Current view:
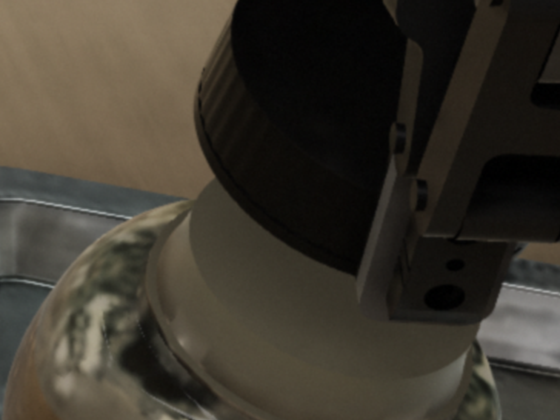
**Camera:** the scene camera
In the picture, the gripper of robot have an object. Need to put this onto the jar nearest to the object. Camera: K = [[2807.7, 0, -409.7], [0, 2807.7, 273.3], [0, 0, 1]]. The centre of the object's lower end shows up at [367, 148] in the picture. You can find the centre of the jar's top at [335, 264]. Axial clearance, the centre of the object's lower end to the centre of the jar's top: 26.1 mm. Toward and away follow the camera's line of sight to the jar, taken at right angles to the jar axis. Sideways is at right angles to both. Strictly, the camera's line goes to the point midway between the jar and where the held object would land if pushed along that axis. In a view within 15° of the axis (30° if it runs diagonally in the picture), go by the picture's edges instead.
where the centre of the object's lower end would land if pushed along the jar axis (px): [314, 250]
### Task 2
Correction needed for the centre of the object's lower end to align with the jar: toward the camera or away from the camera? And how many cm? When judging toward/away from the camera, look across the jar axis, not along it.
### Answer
0.10 cm toward
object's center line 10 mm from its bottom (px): [389, 109]
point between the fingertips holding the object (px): [399, 152]
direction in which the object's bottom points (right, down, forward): [-0.16, 0.64, 0.75]
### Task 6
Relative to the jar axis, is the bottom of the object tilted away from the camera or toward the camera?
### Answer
away
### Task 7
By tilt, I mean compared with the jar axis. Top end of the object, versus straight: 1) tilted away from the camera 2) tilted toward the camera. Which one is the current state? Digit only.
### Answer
2
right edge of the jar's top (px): [478, 335]
